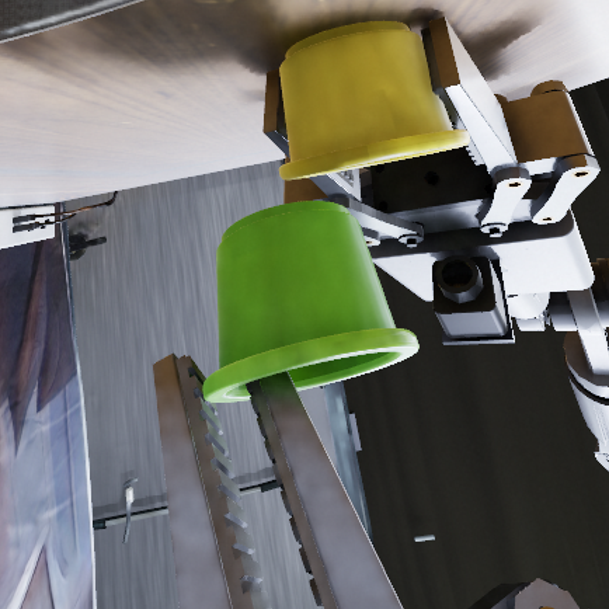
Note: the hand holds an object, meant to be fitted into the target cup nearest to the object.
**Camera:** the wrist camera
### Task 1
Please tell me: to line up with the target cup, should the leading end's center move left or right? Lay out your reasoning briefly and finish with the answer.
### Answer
Leading end at [286, 229], target cup at [373, 162]
Gap along the axis ≈ 13.1 mm
Pushed straight in, it lands at [278, 181]
Its miss has a component of 97.2 px left
Scale that way ≈ 3.48 px/mm
Offset = 97.2 / 3.48 = 27.9 mm
=> Right

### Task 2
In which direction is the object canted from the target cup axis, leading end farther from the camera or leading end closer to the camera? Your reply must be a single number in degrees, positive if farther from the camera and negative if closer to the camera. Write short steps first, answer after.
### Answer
If it were straight, the object would be seen about 95° from end-on
It's seen about 71° from end-on
Its rear end leans 95 - 71 = 24° closer to the camera, so its leading end points farther from the camera
=> 24

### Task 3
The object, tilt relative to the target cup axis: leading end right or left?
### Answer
Left

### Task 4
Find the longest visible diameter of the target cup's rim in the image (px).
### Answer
158 px

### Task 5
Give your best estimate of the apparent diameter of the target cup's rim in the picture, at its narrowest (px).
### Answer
2 px

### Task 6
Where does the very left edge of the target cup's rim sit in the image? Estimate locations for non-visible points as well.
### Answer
[297, 177]

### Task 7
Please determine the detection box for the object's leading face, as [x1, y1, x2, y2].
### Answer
[221, 200, 350, 254]

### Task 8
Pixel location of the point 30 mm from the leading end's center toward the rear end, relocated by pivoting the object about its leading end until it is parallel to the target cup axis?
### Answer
[307, 350]

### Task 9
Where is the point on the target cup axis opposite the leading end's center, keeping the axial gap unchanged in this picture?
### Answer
[384, 209]

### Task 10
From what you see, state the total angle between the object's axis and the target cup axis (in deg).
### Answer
24 deg
